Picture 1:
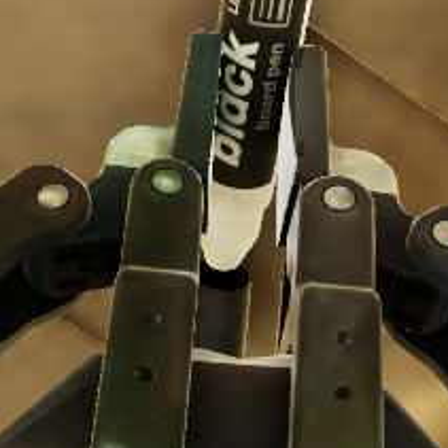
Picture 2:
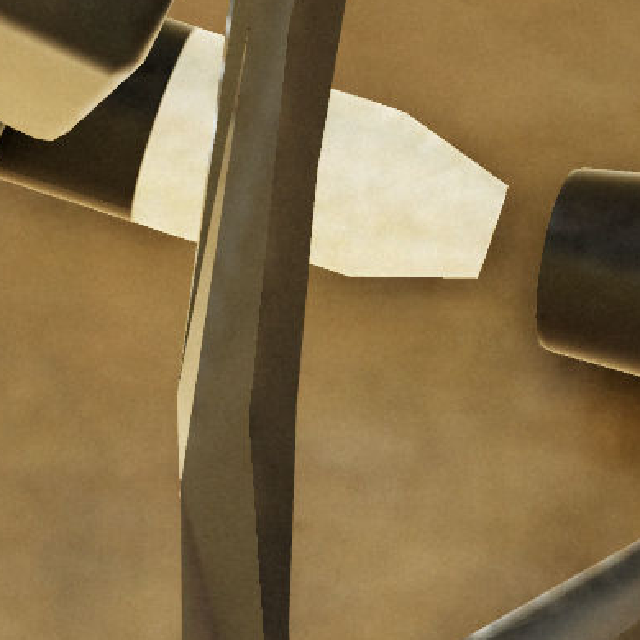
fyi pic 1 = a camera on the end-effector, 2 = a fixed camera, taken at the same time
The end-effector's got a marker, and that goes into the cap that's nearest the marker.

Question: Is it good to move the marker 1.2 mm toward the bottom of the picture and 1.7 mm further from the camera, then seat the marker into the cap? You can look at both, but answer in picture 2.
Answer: No. Tilt the marker's back end 8° toward the bottom of the picture and 11° further from the camera, pivoting on its leading end. Then make that move, and guide it straight in.

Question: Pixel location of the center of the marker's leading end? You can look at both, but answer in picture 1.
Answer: (222, 259)

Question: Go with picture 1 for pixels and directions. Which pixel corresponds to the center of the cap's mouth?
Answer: (219, 276)

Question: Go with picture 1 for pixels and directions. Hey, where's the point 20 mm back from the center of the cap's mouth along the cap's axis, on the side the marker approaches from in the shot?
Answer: (232, 203)

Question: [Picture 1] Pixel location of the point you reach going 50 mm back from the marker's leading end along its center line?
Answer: (252, 84)

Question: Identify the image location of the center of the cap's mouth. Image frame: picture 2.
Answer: (562, 258)

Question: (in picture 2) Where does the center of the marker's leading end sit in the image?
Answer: (492, 232)

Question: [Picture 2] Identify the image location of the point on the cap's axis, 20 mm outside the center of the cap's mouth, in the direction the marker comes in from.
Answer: (331, 217)

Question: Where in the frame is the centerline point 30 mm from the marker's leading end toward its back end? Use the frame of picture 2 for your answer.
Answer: (150, 119)

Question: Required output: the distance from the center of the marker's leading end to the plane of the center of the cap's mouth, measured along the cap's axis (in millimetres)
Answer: 5.8 mm

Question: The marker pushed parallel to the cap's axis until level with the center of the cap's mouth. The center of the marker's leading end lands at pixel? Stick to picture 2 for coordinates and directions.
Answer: (561, 244)

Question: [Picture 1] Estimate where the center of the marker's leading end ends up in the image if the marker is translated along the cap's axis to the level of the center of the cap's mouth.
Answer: (219, 279)
